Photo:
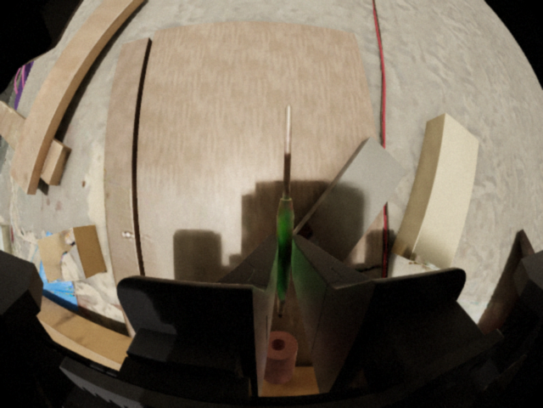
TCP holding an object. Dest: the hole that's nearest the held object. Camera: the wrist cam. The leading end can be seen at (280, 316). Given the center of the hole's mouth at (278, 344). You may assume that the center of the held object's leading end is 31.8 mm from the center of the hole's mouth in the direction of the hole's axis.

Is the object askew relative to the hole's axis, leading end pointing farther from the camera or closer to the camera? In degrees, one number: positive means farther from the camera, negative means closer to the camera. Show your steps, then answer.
Leading end at (280, 316)
50 mm back along its center line: (284, 240)
If it were straight, that would be at (283, 241)
The difference has a component of 1.2 px farther from the camera
At about 0.95 px/mm, that's 1.2 / 0.95 = 1.3 mm
Its tail end leans asin(1.3 / 50) = 1° that way, so its leading end points closer to the camera
Final answer: -1
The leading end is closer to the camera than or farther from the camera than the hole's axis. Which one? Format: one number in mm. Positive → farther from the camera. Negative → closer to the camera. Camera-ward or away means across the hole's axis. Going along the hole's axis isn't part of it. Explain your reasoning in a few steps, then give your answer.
Leading end at (280, 316), hole at (278, 344)
Gap along the axis ≈ 31.8 mm
Pushed straight in, it lands at (278, 347)
Its miss has a component of 2.7 px closer to the camera
Scale that way ≈ 1.12 px/mm
Offset = 2.7 / 1.12 = 2.4 mm
Final answer: -2.4
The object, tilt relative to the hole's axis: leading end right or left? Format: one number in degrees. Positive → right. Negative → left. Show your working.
Leading end at (280, 316)
50 mm back along its center line: (284, 240)
If it were straight, that would be at (283, 241)
The difference has a component of 1.0 px right
At about 2.11 px/mm, that's 1.0 / 2.11 = 0.5 mm
Its tail end leans asin(0.5 / 50) = 1° that way, so its leading end points left
Final answer: -1
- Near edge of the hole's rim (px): (278, 350)
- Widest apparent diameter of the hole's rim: 15 px
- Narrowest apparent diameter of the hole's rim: 11 px
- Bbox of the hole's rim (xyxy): [270, 339, 285, 350]
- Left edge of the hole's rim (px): (270, 344)
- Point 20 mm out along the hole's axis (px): (279, 326)
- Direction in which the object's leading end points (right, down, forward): [-0.02, 0.96, 0.27]
